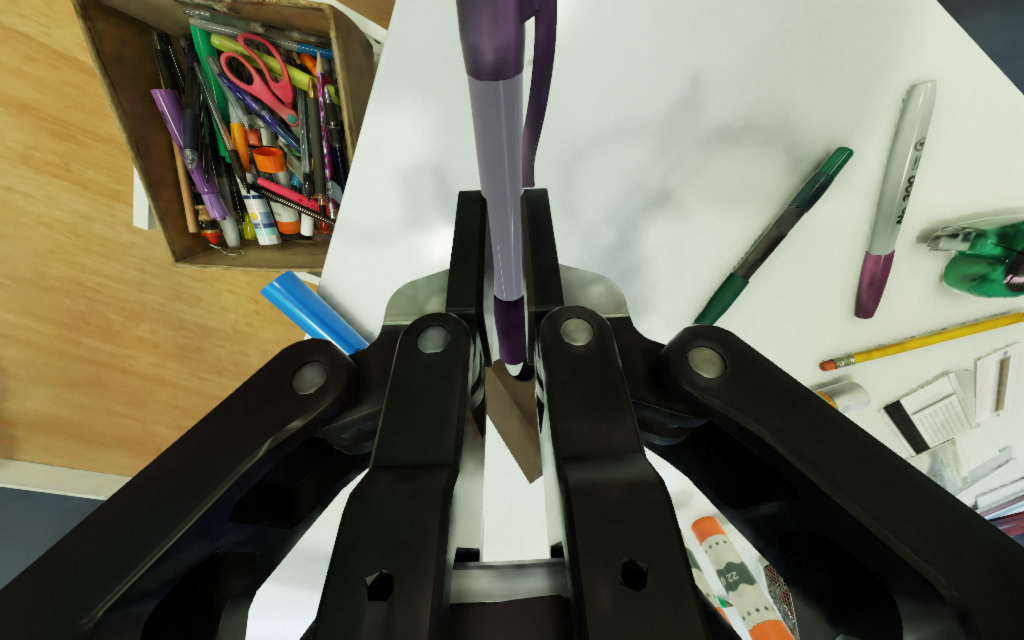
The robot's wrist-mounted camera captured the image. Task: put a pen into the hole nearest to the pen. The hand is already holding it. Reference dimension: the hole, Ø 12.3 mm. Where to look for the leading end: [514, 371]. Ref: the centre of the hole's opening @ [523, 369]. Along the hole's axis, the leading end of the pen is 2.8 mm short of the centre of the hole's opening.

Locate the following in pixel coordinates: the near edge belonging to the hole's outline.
[520, 380]
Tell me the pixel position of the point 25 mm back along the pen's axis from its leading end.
[512, 339]
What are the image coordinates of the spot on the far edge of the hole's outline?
[525, 358]
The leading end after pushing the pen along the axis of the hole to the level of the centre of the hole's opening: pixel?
[513, 374]
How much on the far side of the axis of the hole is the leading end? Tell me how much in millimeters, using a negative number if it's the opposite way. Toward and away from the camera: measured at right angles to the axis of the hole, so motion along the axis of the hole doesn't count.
-4
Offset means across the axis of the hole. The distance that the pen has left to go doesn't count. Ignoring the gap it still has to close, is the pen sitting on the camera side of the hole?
Yes
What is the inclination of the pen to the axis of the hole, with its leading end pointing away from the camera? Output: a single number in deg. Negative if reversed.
3
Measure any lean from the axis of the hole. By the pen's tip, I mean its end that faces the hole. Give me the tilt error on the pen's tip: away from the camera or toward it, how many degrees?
Away from the camera, 3°
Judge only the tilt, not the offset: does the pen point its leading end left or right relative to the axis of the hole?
Right
